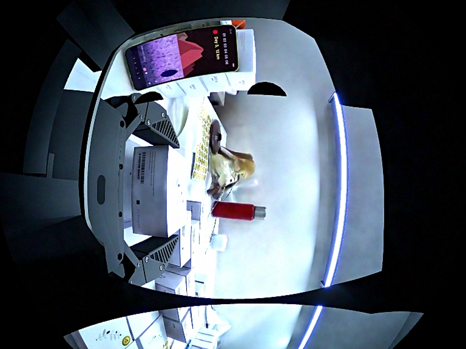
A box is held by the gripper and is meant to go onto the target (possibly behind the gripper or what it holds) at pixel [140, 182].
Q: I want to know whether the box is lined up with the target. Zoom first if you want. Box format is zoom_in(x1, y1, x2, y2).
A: zoom_in(80, 100, 250, 270)
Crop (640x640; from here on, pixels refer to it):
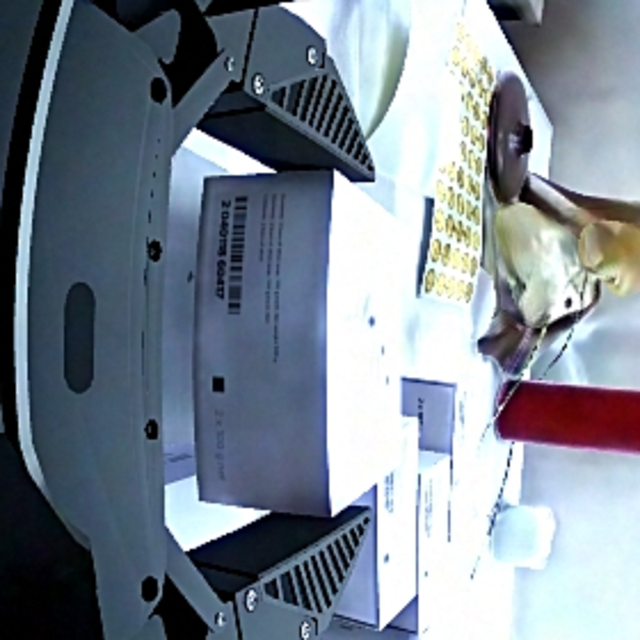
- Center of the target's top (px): (228, 310)
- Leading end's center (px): (255, 340)
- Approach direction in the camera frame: [-0.98, -0.06, 0.16]
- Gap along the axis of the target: 14.5 mm
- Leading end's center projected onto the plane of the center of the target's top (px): (227, 336)
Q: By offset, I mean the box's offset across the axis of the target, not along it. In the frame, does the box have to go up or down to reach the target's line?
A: It has to go up in the frame.
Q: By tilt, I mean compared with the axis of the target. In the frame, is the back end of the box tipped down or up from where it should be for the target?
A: up
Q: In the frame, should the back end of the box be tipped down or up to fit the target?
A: down
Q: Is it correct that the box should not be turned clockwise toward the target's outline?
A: No
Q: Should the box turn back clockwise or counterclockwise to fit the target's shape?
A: clockwise
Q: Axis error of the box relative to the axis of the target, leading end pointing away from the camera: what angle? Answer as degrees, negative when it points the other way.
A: -10.9
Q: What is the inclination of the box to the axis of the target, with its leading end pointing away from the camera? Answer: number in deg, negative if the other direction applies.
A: -10.9
